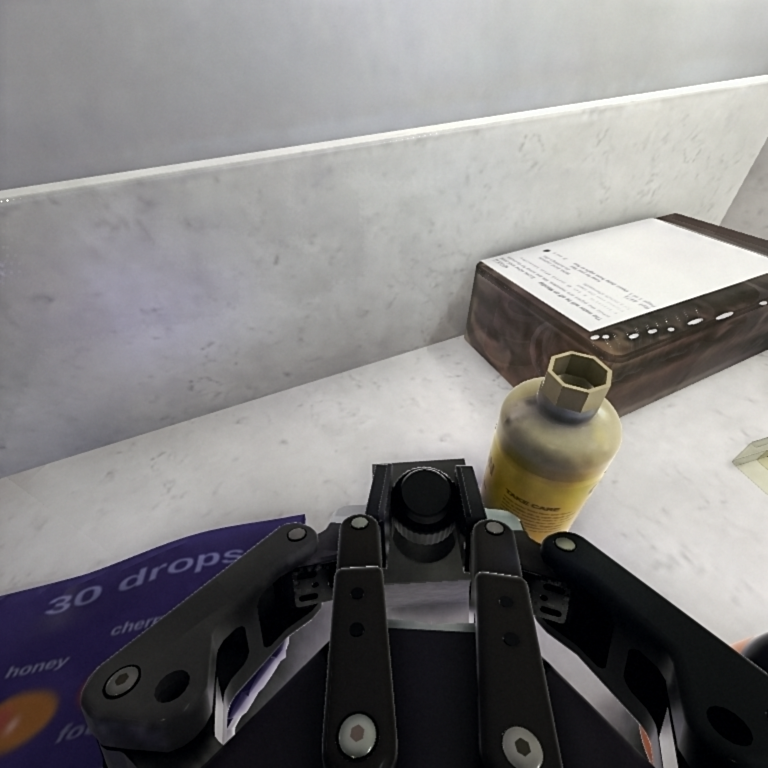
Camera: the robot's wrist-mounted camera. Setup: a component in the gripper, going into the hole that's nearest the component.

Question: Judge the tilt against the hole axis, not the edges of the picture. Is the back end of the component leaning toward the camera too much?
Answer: Yes
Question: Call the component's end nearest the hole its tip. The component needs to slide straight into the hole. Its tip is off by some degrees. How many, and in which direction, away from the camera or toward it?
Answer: 8 degrees, away from the camera.
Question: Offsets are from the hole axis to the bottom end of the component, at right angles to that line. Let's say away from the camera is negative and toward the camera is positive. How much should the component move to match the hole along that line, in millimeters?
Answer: -2 mm
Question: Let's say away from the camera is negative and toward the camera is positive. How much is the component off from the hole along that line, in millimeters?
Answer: +2 mm
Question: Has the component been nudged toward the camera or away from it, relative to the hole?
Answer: Toward it
